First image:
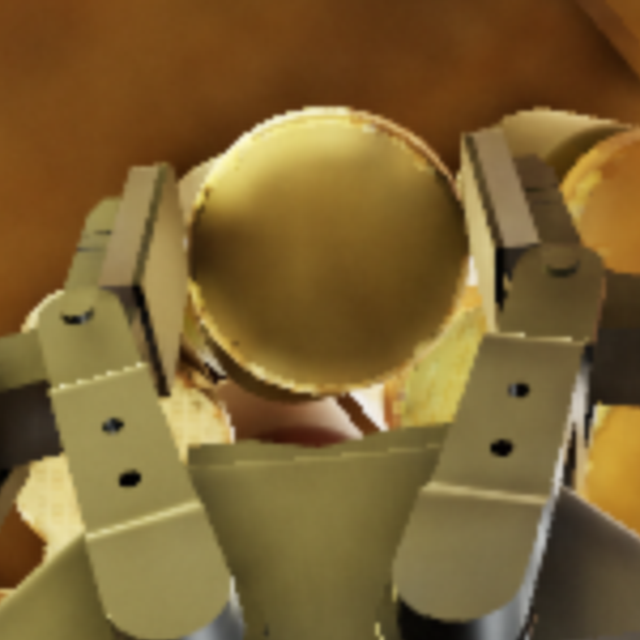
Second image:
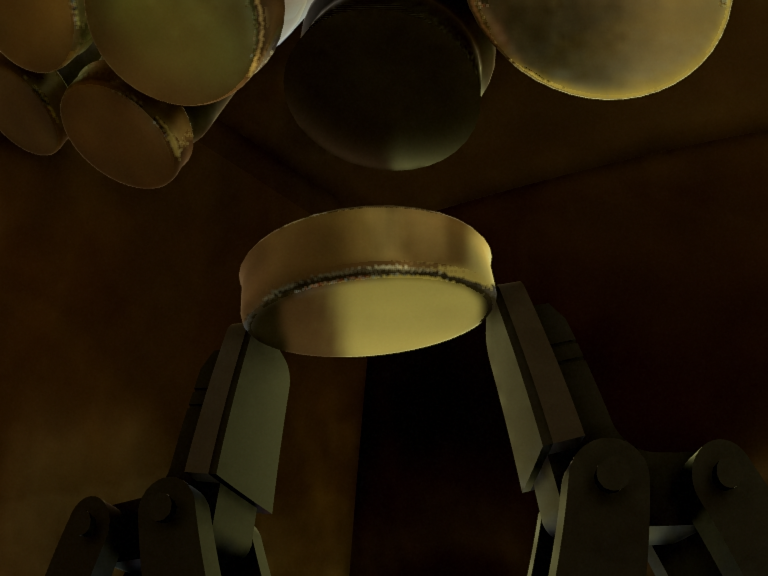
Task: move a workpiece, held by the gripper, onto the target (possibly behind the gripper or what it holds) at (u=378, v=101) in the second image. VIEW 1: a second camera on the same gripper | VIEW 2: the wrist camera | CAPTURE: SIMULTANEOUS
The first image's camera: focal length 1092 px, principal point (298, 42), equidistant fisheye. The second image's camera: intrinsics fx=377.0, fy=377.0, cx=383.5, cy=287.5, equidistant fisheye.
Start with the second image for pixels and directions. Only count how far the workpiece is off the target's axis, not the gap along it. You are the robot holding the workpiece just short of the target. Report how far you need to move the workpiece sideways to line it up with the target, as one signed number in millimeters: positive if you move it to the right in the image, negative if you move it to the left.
-7.3 mm
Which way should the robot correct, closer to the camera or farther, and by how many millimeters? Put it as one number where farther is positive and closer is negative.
-19.1 mm
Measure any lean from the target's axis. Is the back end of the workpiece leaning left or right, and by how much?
Right, 16.4°
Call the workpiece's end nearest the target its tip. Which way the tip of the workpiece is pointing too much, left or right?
It points too much to the left.
